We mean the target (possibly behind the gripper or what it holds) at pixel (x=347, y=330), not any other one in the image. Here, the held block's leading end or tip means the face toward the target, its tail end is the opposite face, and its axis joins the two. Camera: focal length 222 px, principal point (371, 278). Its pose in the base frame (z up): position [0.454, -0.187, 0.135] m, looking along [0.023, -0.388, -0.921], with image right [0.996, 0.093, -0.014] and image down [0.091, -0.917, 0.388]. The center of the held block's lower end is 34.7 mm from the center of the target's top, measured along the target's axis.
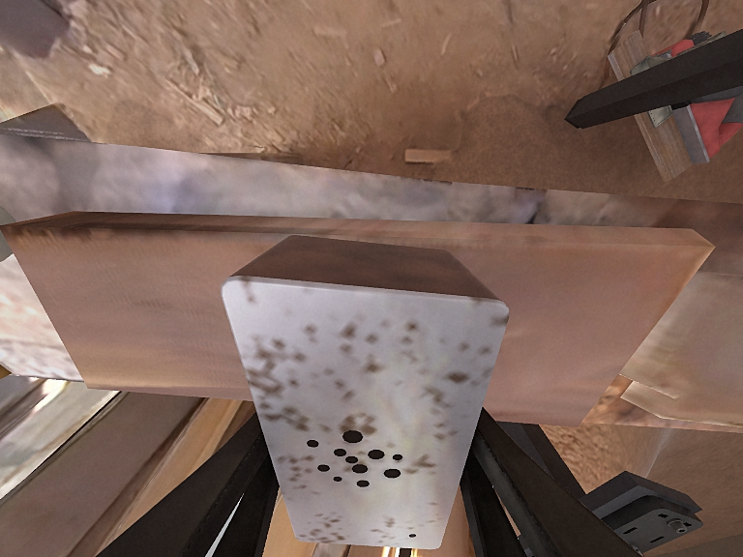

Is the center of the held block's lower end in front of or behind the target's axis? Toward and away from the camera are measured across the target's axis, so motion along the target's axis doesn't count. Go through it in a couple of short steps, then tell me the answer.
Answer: Leading end at (370, 373), target at (347, 330)
Gap along the axis ≈ 34.7 mm
Pushed straight on, it lands at (371, 328)
Its miss has a component of 3.5 px toward the viewer
Scale that way ≈ 1.37 px/mm
Offset = 3.5 / 1.37 = 2.6 mm
=> in front
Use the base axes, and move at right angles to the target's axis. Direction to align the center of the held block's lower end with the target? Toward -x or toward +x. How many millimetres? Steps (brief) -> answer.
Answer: Move to the right ≈ -14.3 mm, along [1.00, -0.02, 0.00]
Move away from the viewer ≈ 2.6 mm, along [-0.02, -1.00, 0.00]
x: -14.3 × 1.0 + 2.6 × -0.02 = -14.4 mm
=> 14.4 mm -x
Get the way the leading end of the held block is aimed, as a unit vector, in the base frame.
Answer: [-0.01, 0.02, -1.00]
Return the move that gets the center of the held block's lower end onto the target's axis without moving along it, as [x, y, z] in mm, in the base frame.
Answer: [-14.3, -2.3, 0.0]
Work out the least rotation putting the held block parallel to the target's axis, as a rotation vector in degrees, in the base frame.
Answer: [-1, -1, 0]
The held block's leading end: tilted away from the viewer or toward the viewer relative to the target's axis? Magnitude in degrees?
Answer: 1° toward
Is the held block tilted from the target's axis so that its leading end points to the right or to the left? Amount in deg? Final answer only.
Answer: 1° left
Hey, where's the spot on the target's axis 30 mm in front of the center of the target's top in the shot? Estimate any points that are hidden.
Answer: (340, 367)
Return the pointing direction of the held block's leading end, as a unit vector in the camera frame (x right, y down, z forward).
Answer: [0.00, -0.41, 0.91]
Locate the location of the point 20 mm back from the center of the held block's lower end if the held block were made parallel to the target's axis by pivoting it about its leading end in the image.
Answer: (369, 415)
